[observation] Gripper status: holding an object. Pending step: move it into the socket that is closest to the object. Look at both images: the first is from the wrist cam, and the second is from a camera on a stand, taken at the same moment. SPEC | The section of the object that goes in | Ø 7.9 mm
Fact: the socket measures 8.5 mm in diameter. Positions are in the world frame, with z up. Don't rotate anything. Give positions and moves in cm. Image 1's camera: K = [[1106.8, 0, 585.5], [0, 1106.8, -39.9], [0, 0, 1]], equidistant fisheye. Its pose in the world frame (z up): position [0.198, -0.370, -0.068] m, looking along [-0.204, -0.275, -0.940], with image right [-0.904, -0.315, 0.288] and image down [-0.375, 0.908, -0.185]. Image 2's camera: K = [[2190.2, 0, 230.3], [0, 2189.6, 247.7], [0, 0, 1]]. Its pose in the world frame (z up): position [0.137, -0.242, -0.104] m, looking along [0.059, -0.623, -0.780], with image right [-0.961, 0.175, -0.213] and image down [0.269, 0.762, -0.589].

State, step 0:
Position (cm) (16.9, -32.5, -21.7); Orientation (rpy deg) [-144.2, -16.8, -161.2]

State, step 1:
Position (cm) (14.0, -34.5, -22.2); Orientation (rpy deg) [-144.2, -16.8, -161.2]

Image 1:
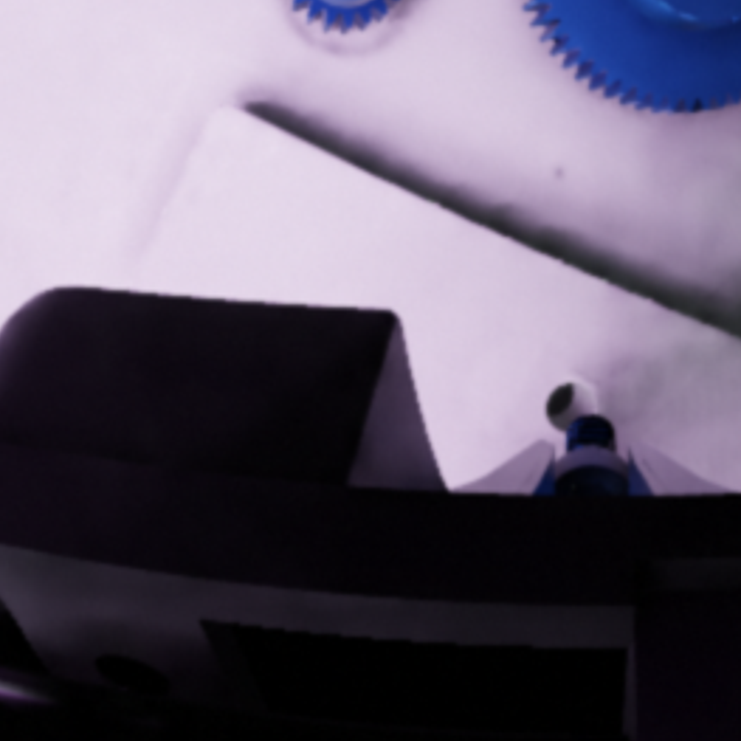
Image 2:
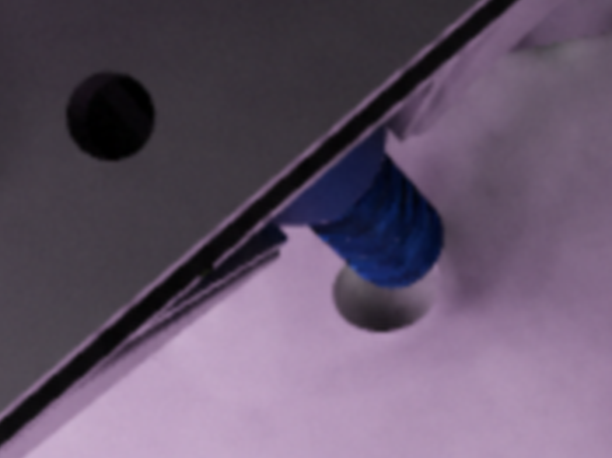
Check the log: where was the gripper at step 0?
(16.9, -32.5, -21.7)
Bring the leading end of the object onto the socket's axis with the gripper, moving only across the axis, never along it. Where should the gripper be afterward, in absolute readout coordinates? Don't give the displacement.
(14.2, -34.8, -22.2)
